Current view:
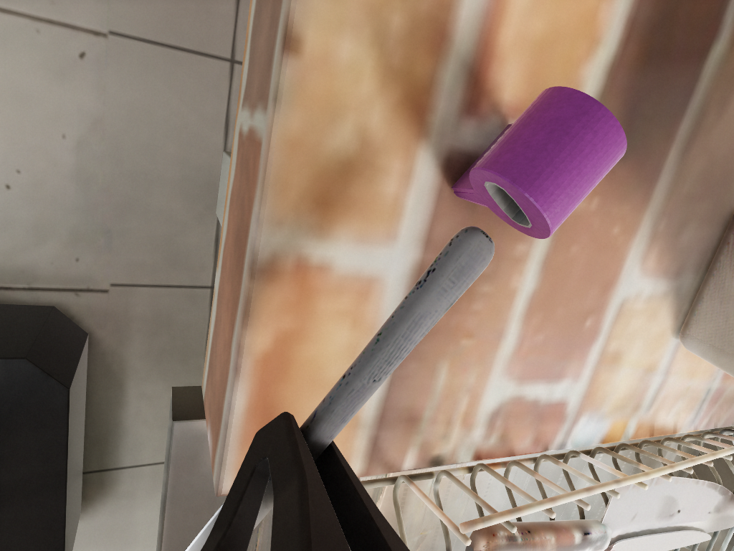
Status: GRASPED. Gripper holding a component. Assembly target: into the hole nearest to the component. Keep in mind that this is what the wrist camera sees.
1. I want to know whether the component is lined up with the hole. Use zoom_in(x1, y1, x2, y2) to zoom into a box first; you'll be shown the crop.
zoom_in(380, 150, 590, 360)
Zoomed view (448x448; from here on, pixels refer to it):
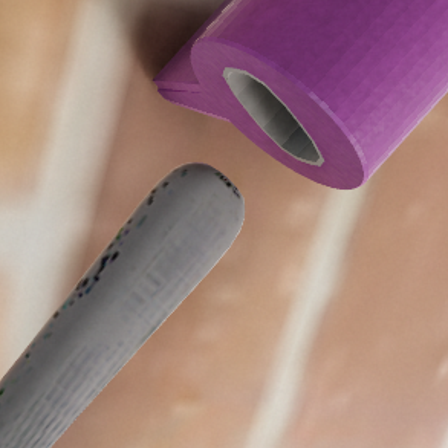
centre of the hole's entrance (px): (273, 117)
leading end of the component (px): (224, 179)
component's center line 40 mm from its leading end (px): (47, 388)
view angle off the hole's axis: 72 degrees
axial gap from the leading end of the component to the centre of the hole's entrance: 11.4 mm
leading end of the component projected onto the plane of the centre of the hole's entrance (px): (277, 121)
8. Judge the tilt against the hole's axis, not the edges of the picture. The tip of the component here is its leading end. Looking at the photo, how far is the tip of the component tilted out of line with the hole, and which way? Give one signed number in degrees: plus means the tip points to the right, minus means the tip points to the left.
-2°
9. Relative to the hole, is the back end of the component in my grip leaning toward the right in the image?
Yes
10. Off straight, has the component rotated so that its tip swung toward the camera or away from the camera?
Toward the camera
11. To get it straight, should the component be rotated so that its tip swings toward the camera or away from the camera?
Away from the camera
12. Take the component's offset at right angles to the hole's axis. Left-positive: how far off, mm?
-0.8 mm
